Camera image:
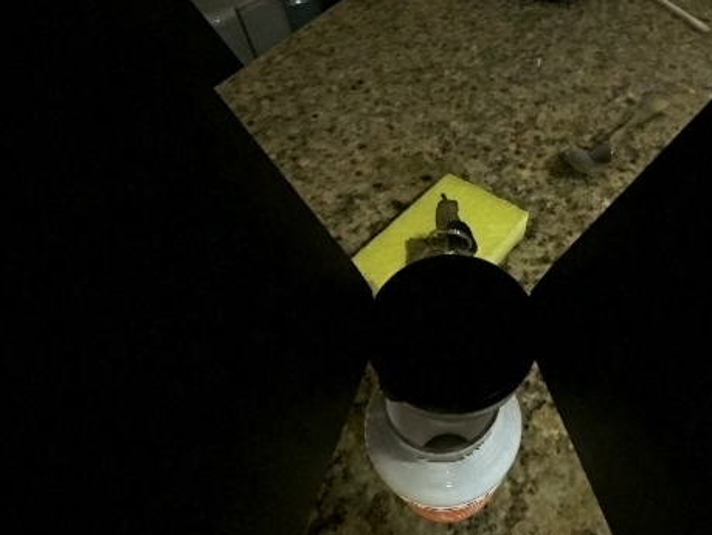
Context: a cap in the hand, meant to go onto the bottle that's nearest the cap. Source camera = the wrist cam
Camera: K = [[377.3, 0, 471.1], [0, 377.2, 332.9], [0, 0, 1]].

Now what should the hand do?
Tilt the cap's rear end 6° away from the viewer, pivoting on its bottom. Shift the cap 3.6 mm to the left and 10.2 mm toward the viewer. Then slide it straight on.
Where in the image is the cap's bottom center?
(452, 346)
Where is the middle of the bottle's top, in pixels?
(441, 392)
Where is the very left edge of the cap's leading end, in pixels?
(375, 349)
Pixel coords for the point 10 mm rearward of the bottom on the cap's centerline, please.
(453, 330)
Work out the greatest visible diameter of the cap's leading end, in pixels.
153
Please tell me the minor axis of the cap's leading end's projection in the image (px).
142
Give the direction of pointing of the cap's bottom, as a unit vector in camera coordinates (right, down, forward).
[-0.05, 0.40, 0.92]
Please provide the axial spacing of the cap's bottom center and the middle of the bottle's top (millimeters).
6.7
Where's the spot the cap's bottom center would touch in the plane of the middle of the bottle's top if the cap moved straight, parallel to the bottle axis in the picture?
(453, 357)
